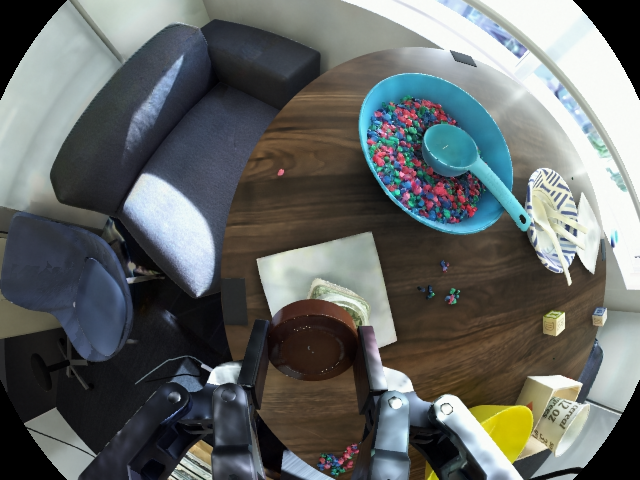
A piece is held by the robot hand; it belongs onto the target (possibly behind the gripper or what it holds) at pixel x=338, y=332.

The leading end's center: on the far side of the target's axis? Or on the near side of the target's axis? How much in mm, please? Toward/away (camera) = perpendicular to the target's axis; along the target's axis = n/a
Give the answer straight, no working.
Near side, 6.0 mm
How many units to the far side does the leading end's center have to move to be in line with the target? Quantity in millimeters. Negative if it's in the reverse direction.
+6.0
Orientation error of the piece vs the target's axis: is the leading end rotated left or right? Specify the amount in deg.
Right, 5 degrees
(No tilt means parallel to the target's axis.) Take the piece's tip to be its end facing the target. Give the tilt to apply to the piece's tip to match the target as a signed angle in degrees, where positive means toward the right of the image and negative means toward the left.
-5°
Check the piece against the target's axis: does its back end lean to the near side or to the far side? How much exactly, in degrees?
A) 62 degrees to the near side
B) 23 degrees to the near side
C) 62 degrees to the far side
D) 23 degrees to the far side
D
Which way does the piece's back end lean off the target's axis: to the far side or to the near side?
Far side
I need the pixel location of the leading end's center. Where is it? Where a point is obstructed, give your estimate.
(312, 336)
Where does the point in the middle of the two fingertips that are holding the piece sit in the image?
(313, 334)
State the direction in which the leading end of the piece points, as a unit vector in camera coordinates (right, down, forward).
[-0.04, -0.30, 0.95]
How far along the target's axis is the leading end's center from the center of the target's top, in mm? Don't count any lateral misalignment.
15.7 mm
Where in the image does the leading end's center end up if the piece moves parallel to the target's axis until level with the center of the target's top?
(312, 328)
